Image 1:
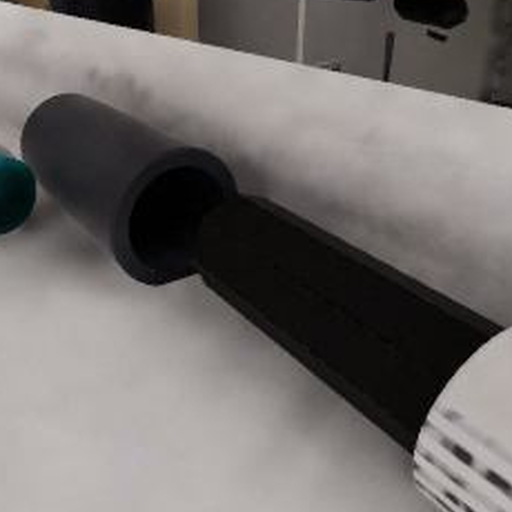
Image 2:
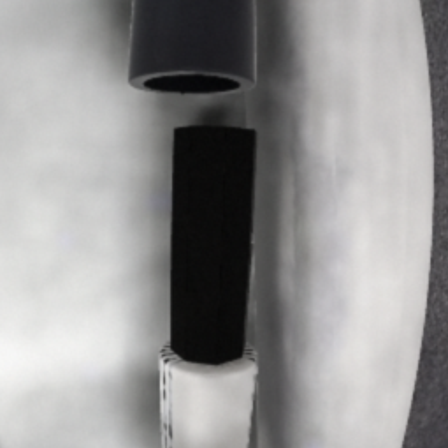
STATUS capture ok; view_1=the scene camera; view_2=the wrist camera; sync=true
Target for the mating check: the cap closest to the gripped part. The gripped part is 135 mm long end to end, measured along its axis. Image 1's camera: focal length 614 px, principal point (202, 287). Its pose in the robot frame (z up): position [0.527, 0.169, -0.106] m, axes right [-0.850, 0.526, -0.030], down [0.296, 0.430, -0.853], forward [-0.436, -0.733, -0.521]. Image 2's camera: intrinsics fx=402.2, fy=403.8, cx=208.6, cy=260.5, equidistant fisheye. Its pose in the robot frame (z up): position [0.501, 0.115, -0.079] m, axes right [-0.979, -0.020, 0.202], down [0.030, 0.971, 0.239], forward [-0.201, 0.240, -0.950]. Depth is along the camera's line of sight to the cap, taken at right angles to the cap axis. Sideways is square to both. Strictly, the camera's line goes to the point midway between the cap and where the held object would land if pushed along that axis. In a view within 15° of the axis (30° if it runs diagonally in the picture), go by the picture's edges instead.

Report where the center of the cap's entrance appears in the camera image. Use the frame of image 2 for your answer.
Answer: (191, 82)

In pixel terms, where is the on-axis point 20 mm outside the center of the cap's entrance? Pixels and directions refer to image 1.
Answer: (266, 282)

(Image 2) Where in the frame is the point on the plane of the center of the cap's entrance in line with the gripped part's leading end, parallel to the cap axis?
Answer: (217, 85)

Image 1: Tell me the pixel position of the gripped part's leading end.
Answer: (235, 241)

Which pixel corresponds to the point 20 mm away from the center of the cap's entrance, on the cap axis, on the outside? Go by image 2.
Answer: (189, 208)

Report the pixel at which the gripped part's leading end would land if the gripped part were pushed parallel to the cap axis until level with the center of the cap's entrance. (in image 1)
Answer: (205, 222)

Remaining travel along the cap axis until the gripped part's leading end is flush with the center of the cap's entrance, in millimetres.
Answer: 7.4 mm

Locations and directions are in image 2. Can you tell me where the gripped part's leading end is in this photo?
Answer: (216, 129)

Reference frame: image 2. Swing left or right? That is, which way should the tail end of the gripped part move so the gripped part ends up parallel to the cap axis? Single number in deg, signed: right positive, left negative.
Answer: 1

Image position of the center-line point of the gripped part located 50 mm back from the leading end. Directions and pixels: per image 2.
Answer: (206, 403)

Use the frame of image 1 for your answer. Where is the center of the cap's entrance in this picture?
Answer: (178, 219)

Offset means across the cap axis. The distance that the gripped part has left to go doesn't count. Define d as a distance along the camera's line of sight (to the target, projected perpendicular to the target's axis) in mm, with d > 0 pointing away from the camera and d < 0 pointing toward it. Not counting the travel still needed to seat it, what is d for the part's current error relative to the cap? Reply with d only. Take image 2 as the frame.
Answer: 2.3

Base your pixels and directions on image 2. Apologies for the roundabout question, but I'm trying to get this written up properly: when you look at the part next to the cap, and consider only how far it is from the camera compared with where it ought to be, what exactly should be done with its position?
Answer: Move it closer to the camera

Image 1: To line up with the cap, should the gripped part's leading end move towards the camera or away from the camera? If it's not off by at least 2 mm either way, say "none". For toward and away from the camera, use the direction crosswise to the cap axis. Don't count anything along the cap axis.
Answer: towards
